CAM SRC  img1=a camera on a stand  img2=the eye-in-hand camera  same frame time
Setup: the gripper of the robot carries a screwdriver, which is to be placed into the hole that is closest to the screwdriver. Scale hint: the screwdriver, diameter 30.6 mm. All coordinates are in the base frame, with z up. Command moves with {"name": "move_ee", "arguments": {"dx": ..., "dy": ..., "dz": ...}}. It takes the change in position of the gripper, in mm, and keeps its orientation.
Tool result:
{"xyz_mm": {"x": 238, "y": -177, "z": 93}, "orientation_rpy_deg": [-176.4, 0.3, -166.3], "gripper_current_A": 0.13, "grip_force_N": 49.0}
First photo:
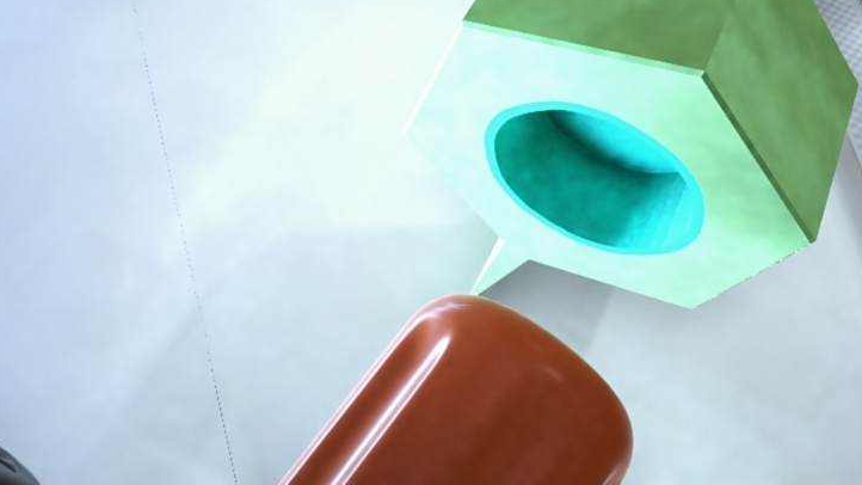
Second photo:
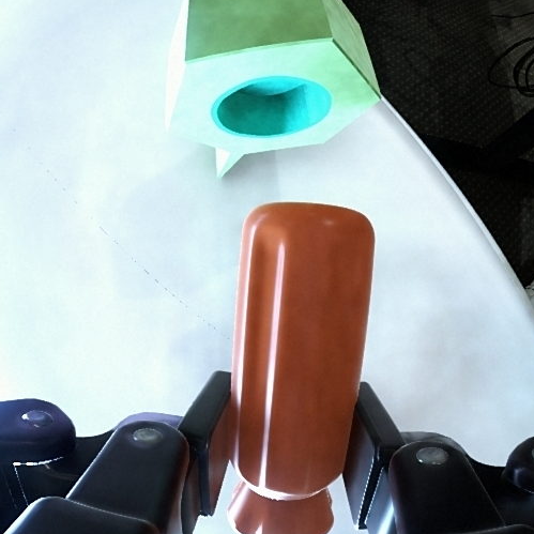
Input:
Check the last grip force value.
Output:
49.0 N
